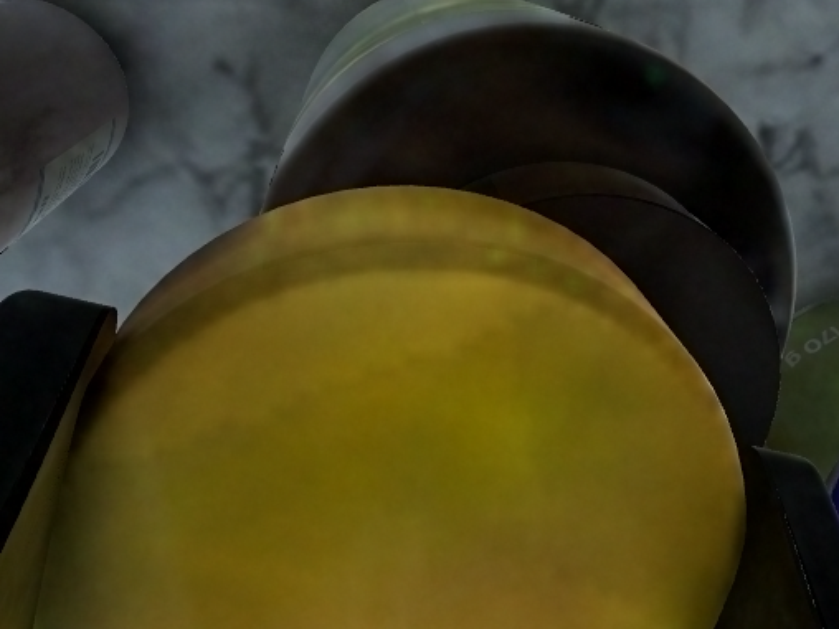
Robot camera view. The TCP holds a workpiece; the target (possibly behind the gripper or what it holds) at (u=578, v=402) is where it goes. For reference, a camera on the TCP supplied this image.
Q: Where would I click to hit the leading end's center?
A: (401, 475)

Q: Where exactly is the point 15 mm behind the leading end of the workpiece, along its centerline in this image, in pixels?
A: (410, 588)

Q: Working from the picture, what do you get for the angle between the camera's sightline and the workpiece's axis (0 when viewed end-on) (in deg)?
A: 33.4°

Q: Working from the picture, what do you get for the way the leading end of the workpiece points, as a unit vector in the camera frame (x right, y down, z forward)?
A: [-0.18, -0.31, 0.93]

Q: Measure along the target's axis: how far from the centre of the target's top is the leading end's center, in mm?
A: 16.2 mm

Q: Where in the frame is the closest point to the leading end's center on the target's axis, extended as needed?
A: (616, 484)

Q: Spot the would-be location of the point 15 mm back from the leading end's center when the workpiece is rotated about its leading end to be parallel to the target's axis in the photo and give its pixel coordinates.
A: (409, 586)

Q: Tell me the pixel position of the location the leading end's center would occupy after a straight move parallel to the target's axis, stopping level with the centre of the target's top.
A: (395, 392)

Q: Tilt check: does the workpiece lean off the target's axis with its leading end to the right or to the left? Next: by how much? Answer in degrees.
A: Left, 0.1°

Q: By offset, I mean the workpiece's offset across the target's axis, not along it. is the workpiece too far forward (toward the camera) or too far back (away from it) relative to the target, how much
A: too far forward, 7.7 mm
